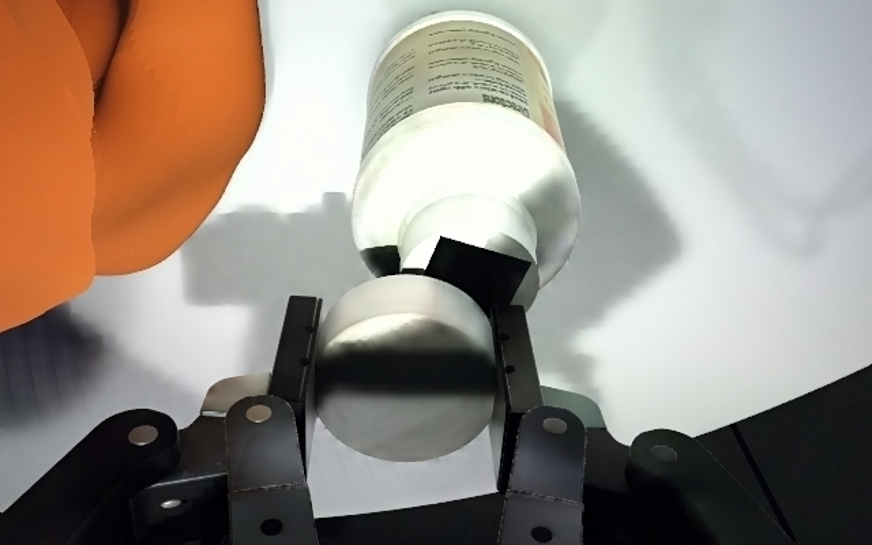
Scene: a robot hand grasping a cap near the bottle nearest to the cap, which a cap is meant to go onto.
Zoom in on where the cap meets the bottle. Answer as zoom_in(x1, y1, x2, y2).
zoom_in(110, 40, 590, 520)
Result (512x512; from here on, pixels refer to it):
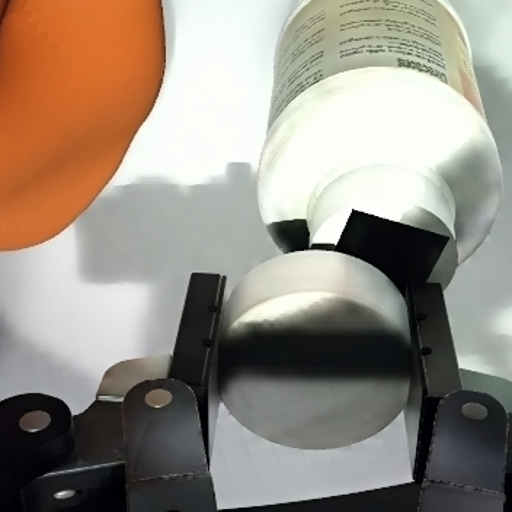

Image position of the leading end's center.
[316, 330]

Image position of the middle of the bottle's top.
[383, 260]

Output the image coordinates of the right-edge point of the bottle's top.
[458, 260]

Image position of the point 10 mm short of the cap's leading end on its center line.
[315, 360]

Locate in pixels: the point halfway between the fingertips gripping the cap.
[315, 315]

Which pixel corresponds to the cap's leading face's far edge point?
[318, 401]

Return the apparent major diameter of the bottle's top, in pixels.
149

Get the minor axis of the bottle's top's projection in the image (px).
115

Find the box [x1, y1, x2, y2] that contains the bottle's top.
[308, 199, 457, 315]

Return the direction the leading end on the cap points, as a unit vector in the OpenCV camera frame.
[-0.01, -0.52, 0.86]

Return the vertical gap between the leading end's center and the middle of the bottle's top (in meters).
0.0070

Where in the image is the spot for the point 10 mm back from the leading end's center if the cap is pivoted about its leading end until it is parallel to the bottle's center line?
[315, 364]

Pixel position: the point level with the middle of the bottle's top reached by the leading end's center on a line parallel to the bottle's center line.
[317, 307]

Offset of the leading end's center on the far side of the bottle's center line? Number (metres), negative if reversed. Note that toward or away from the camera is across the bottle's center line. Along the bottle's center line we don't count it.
0.0128

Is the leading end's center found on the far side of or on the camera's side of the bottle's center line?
far side

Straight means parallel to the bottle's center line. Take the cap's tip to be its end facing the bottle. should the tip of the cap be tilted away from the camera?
no

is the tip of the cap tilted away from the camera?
yes
